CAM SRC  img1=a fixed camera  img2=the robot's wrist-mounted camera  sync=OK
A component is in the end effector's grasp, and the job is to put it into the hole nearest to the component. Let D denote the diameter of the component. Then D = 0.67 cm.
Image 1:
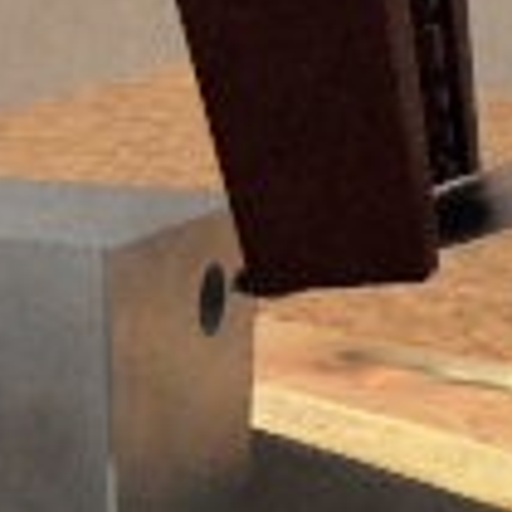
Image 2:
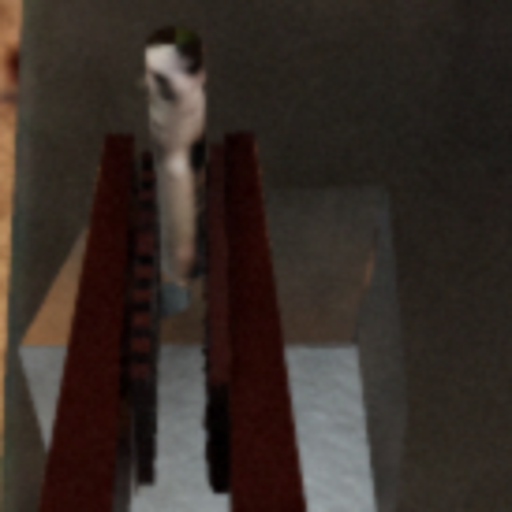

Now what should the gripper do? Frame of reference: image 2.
Swing the component's tail end 4° left and 25° away from the camera, pivoting on its leading end. Move the component 4.2 mm left and 5.2 mm away from the camera. Then push it straight in.
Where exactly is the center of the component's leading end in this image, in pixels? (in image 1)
(231, 286)
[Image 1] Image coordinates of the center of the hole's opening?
(212, 300)
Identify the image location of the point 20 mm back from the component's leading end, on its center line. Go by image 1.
(363, 243)
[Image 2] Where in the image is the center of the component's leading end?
(185, 285)
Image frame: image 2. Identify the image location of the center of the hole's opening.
(160, 300)
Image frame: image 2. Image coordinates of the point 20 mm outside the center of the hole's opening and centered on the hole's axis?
(136, 188)
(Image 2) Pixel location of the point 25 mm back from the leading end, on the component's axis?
(180, 182)
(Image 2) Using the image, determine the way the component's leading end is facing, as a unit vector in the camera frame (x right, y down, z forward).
[0.01, 0.54, 0.84]
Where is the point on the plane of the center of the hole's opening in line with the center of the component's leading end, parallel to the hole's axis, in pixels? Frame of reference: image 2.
(190, 312)
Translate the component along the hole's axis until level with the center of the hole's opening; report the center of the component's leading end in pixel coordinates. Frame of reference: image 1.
(197, 282)
